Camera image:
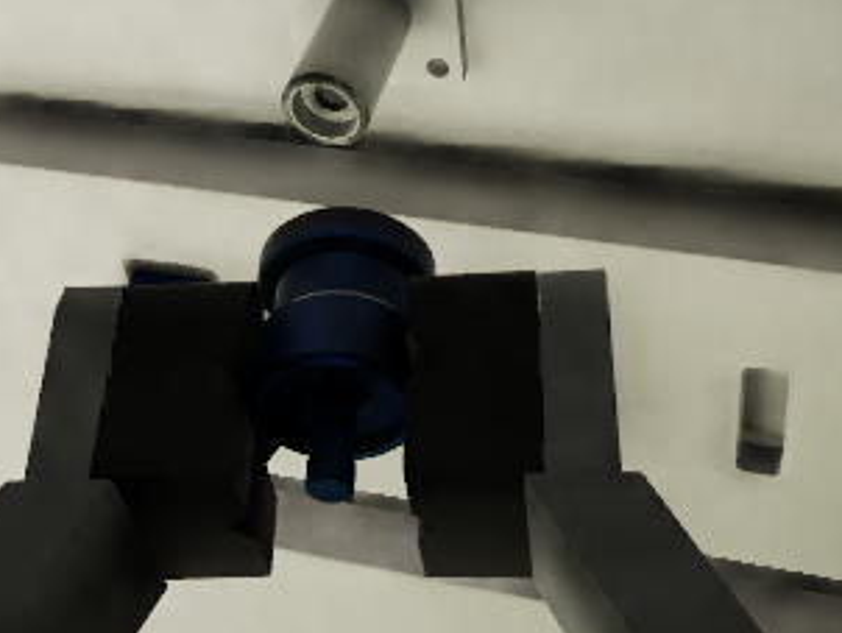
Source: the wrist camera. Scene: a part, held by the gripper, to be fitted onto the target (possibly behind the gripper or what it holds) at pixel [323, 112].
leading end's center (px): [348, 264]
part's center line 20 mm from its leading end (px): [331, 470]
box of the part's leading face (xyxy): [260, 202, 436, 322]
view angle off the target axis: 45 degrees
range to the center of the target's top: 14.6 cm
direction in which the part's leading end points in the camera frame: [0.07, -0.67, 0.74]
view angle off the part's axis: 47 degrees
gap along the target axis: 18.5 mm
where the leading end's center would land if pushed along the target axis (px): [409, 117]
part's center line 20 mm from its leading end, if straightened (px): [266, 460]

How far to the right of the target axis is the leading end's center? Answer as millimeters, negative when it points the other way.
7.2

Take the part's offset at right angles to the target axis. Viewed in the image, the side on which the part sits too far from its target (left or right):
Right

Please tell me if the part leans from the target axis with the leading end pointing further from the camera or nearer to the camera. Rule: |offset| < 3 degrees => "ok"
further

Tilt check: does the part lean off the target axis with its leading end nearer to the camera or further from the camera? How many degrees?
further, 4 degrees

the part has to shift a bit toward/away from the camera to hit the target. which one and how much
away, 3.9 mm

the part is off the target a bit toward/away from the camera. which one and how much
toward, 3.9 mm

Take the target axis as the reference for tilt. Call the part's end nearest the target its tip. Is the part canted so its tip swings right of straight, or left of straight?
Left
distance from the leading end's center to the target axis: 8.2 mm
